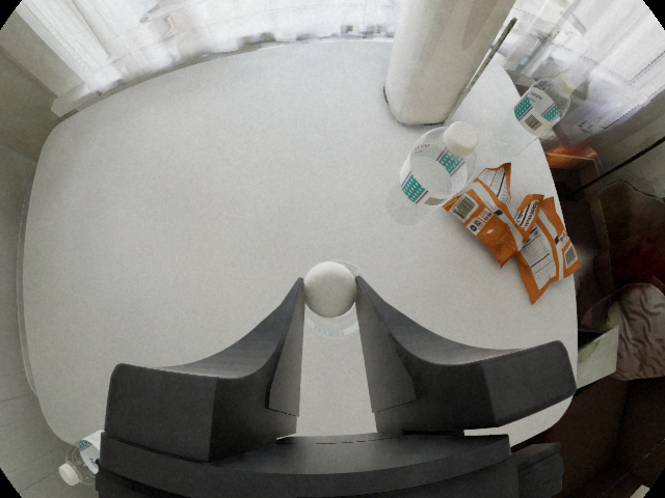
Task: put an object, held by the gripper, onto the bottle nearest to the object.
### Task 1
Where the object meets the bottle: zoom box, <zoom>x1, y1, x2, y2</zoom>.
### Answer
<zoom>280, 230, 390, 340</zoom>
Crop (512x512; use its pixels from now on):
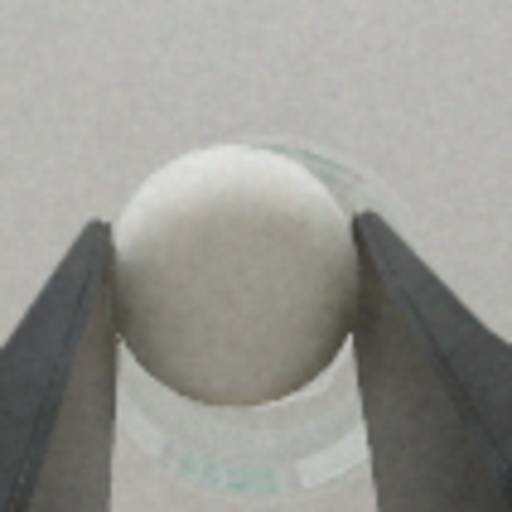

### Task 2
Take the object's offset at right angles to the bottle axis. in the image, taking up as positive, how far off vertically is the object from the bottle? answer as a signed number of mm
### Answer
+7 mm

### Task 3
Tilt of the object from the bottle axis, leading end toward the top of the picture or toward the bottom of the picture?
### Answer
up

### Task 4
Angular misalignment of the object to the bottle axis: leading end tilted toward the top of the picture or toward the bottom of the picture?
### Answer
up

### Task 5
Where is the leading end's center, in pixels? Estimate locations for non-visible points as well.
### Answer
[232, 265]

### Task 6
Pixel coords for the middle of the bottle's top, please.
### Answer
[272, 323]

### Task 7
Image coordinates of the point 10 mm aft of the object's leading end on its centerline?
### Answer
[235, 289]

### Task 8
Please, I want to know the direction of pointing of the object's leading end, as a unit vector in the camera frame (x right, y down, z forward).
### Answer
[-0.05, -0.12, 0.99]

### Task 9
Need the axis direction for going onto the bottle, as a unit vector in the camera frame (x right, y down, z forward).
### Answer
[-0.01, 0.16, 0.99]

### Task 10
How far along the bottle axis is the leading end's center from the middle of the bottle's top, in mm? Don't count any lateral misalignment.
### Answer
Unclear when looking along the axis: about 11 to 29 mm. A look from the side would settle it.

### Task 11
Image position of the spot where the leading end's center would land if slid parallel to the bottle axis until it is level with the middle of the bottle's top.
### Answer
[232, 269]
